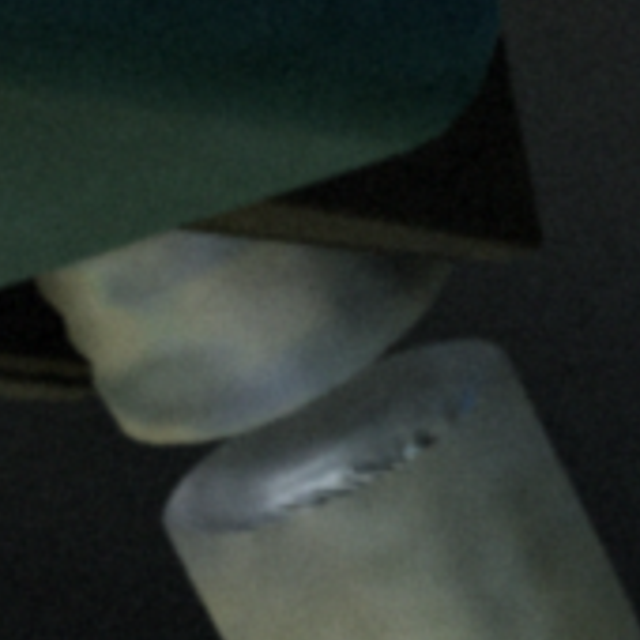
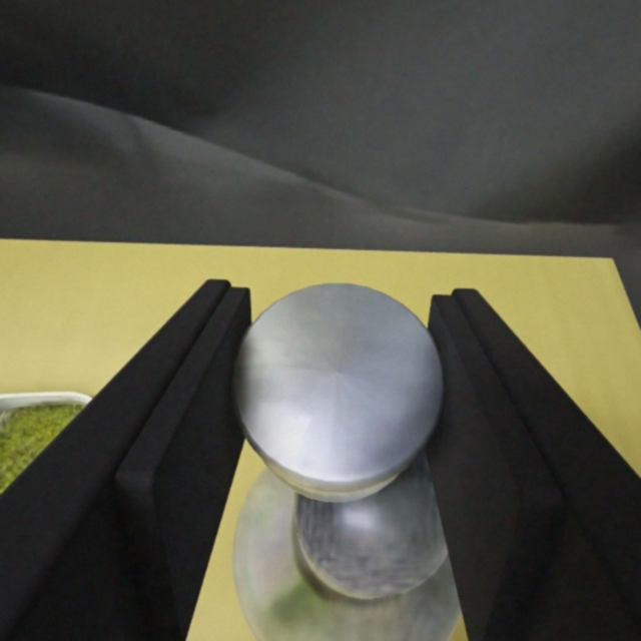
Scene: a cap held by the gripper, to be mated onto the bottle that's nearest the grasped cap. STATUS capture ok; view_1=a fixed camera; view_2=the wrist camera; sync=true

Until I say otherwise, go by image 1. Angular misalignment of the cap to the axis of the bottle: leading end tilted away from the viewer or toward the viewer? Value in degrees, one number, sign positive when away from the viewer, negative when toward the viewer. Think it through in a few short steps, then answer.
If it were straight, the cap would be seen about 73° from end-on
It's seen about 68° from end-on
Its top leans 73 - 68 = 5° toward the viewer, so its leading end points away from the viewer
=> +5

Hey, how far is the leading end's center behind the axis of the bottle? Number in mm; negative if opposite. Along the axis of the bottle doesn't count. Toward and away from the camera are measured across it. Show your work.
Image 1: leading end at (296, 331), bottle at (334, 439)
Image 2: leading end at (335, 414), bottle at (374, 501)
Let g be the gap along the axis, d the offset away from image 1's camera, and s the offset to the right in image 1
s ≈ 1.1 mm
In image 1 it looks 8.2 mm out along the axis: 0.95 g + 0.3 d = 8.2
In image 2 it looks -13.1 mm across the axis (right is positive): -0.89 d + 0.45 s = -13.1
Solving: g = 3.8 mm, d = 15.3 mm
=> +15.3

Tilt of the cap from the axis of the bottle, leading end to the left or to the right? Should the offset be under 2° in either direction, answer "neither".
Right
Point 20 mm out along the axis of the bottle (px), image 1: (210, 197)
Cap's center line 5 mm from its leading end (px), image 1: (262, 276)
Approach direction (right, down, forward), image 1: [0.44, 0.84, 0.32]
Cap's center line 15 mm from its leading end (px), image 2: (336, 389)
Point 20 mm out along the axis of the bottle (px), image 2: (392, 471)
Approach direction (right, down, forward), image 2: [-0.01, 0.53, 0.85]
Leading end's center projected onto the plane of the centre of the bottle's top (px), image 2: (334, 422)
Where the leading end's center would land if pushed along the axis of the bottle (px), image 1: (319, 376)
